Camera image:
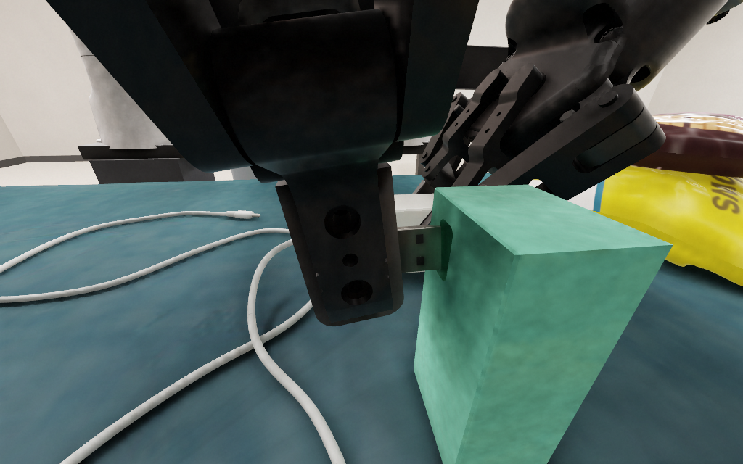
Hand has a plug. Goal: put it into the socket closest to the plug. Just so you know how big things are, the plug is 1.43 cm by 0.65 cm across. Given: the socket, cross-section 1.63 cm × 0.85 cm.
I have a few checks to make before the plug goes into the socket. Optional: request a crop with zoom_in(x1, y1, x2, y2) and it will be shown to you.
zoom_in(370, 200, 480, 310)
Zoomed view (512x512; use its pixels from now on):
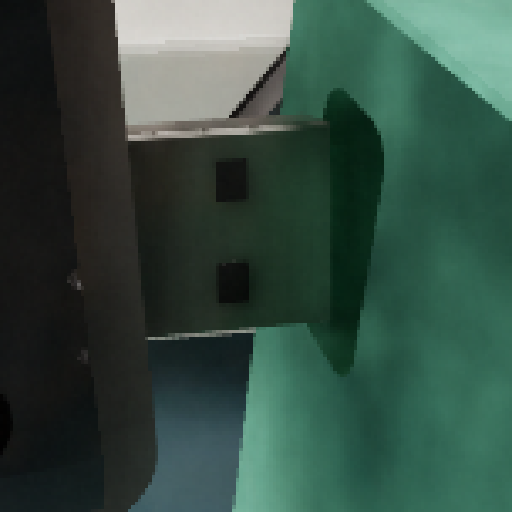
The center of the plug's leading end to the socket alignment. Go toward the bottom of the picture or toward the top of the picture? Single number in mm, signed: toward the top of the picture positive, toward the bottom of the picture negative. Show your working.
Leading end at (315, 216), socket at (338, 233)
Gap along the axis ≈ 0.3 mm
Pushed straight in, it lands at (320, 215)
Its miss has a component of 18.9 px toward the top of the picture
Scale that way ≈ 17.09 px/mm
Offset = 18.9 / 17.09 = 1.1 mm
So: -1.1
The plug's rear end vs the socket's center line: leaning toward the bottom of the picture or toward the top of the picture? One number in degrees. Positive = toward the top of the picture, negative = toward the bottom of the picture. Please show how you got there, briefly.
Leading end at (315, 216)
10 mm back along its center line: (153, 228)
If it were straight, that would be at (152, 225)
The difference has a component of 3.2 px toward the bottom of the picture
At about 17.09 px/mm, that's 3.2 / 17.09 = 0.2 mm
Its rear end leans asin(0.2 / 10) = 1° that way, so its leading end points toward the top of the picture
So: -1
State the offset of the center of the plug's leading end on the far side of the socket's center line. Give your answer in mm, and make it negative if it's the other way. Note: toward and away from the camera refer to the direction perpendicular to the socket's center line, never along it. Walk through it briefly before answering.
Leading end at (315, 216), socket at (338, 233)
Gap along the axis ≈ 0.3 mm
Pushed straight in, it lands at (320, 215)
Its miss has a component of 17.1 px to the far side
Scale that way ≈ 6.5 px/mm
Offset = 17.1 / 6.5 = 2.6 mm
So: 2.6
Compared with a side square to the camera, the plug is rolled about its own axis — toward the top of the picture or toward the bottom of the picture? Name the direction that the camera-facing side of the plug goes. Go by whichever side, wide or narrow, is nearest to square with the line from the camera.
Down
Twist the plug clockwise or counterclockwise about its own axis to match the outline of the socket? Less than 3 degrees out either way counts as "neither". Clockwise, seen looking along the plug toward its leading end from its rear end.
Clockwise
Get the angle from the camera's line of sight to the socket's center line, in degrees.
68 degrees
